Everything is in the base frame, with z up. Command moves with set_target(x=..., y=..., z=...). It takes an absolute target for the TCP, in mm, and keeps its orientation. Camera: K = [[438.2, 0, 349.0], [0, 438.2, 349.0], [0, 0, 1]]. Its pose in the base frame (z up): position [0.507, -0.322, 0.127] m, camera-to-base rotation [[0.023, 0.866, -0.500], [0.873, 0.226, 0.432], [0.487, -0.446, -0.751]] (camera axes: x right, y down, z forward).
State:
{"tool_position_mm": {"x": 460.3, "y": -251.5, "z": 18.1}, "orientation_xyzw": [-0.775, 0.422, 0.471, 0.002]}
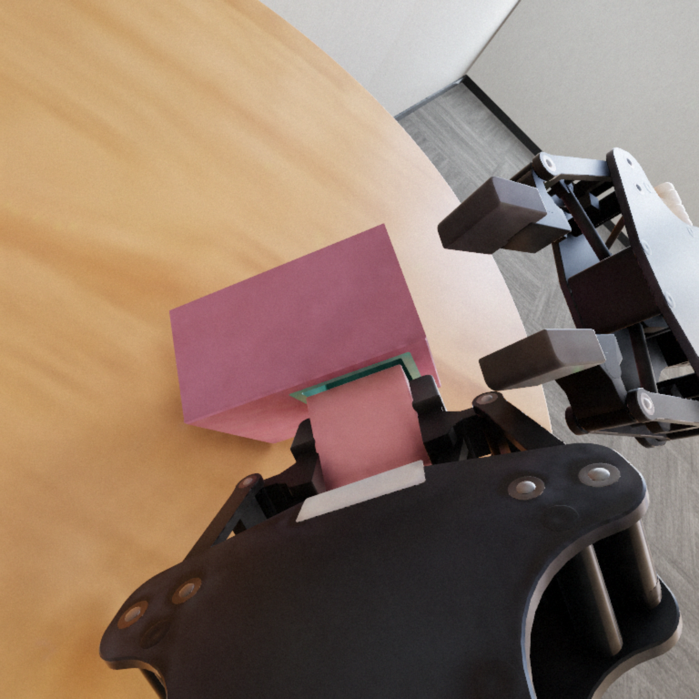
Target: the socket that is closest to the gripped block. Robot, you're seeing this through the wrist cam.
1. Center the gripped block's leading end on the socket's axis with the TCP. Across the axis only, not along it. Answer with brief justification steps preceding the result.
Now at {"x": 460.3, "y": -251.5, "z": 18.1}
Move by {"x": -0.5, "y": 1.7, "z": -2.1}
x: 460.3 - 0.5 = 459.8
y: -251.5 + 1.7 = -249.8
z: 18.1 - 2.1 = 16.0
Final answer: set_target(x=459.8, y=-249.8, z=16.0)
